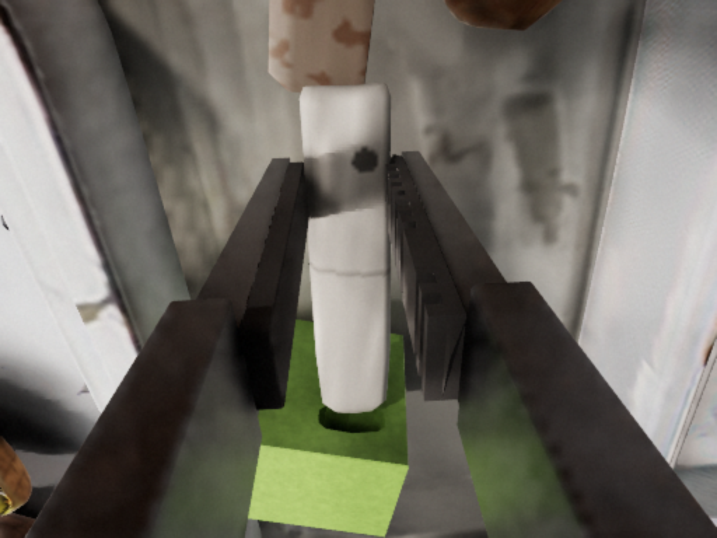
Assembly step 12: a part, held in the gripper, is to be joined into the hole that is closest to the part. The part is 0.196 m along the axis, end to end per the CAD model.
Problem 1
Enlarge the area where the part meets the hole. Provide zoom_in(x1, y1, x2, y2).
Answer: zoom_in(250, 180, 500, 430)
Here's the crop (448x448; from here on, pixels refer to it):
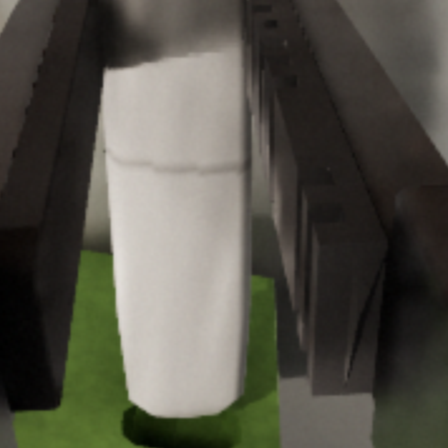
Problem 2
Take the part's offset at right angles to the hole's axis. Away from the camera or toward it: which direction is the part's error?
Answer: Away from the camera.
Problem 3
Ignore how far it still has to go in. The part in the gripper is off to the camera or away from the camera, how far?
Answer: Away from the camera, 2.0 mm.
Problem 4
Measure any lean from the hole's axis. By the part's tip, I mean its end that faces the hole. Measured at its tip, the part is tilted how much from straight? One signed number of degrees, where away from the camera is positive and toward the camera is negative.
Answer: +6.8°
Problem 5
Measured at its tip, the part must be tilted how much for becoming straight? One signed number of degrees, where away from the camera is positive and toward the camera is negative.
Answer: -6.8°
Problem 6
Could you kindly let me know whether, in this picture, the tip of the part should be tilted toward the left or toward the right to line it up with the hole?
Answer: The tip should be tilted toward the left.
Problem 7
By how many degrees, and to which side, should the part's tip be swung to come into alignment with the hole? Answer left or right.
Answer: 7.5 degrees, left
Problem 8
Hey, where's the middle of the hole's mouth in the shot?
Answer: (181, 426)
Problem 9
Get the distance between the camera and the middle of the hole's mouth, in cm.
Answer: 14.9 cm
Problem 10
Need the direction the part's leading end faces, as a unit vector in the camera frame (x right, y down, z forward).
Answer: [0.00, 0.78, 0.63]
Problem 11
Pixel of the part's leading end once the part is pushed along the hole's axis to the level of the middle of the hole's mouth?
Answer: (184, 417)
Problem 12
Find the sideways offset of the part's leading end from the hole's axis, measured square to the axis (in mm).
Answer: 2.0
